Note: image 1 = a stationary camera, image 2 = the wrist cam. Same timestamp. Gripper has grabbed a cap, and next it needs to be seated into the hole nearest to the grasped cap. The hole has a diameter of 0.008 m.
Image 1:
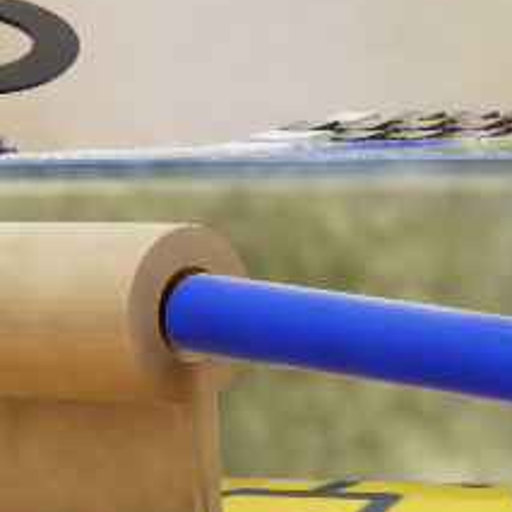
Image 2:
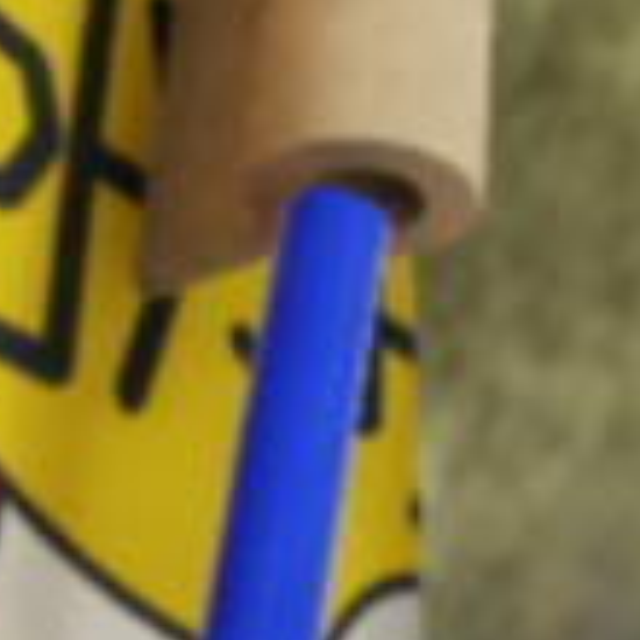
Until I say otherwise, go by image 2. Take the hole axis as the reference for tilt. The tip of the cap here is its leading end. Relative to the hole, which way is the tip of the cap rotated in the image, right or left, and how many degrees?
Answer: Right, 5 degrees
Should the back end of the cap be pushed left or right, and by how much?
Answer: Right, 5°
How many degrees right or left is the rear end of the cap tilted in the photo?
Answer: 5° left.
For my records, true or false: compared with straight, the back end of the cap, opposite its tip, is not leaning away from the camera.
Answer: False
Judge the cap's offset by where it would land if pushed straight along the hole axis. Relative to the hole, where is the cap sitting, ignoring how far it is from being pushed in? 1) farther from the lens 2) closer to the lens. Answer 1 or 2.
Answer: 2
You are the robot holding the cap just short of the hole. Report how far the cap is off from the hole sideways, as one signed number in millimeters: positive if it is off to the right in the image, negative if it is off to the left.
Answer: -2 mm
